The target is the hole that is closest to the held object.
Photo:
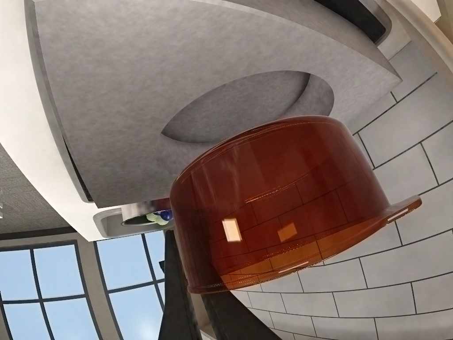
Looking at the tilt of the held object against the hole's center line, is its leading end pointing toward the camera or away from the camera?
away
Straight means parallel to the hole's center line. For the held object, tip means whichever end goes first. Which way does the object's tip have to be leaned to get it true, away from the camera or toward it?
Toward
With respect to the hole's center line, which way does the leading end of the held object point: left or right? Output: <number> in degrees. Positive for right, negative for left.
-1
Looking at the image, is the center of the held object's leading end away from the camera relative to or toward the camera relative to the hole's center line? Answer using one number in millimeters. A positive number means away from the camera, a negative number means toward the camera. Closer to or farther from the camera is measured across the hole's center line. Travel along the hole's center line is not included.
0.0
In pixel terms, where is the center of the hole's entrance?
(249, 138)
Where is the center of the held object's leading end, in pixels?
(261, 170)
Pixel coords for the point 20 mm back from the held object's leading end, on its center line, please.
(278, 213)
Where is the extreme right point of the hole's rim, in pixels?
(332, 107)
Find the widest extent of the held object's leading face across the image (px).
185 px
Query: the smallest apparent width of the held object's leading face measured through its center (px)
67 px
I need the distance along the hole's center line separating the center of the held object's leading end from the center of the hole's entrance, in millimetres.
15.8 mm
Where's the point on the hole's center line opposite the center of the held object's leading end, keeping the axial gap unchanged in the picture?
(261, 170)
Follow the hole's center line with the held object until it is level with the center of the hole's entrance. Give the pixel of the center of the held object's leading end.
(249, 138)
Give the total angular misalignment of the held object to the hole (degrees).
3 degrees
